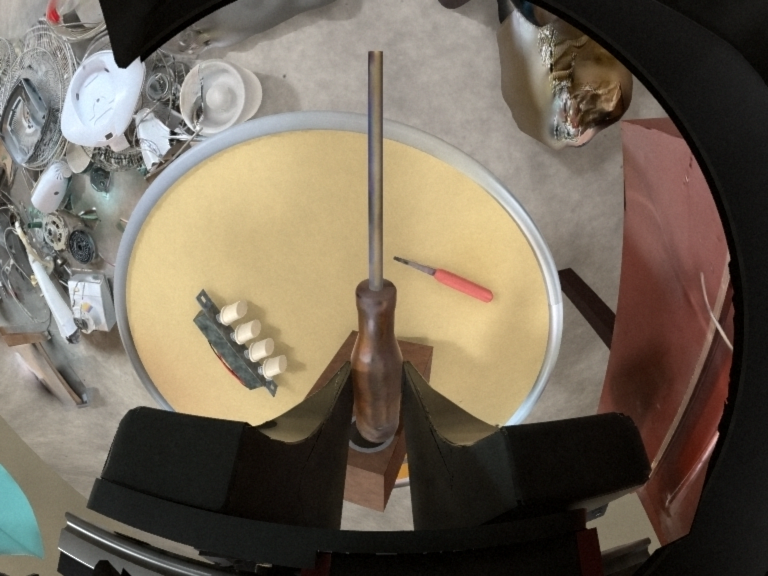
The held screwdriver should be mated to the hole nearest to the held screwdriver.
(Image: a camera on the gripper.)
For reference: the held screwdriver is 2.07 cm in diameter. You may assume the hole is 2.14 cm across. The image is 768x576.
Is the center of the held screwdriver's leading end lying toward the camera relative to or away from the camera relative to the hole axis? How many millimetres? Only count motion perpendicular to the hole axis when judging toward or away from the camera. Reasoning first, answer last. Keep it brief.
Leading end at (377, 429), hole at (368, 431)
Gap along the axis ≈ 4.9 mm
Pushed straight in, it lands at (377, 434)
Its miss has a component of 3.2 px toward the camera
Scale that way ≈ 1.51 px/mm
Offset = 3.2 / 1.51 = 2.1 mm
Final answer: 2.1 mm toward

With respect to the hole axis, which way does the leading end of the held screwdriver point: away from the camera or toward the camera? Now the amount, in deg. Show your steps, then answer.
If it were straight, the held screwdriver would be seen about 38° from end-on
It's seen about 34° from end-on
Its tail end leans 38 - 34 = 4° toward the camera, so its leading end points away from the camera
Final answer: 4° away

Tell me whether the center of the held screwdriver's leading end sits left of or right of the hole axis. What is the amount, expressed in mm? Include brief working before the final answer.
Leading end at (377, 429), hole at (368, 431)
Gap along the axis ≈ 4.9 mm
Pushed straight in, it lands at (377, 434)
Its miss has a component of 8.8 px right
Scale that way ≈ 1.95 px/mm
Offset = 8.8 / 1.95 = 4.5 mm
Final answer: 4.5 mm right
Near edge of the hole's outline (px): (368, 448)
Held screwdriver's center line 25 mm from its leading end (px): (377, 398)
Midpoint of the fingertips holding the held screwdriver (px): (377, 357)
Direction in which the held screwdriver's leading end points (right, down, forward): [-0.01, 0.84, 0.54]
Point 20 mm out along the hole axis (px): (367, 406)
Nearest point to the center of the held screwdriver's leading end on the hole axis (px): (368, 426)
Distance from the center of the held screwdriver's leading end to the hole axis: 5.0 mm
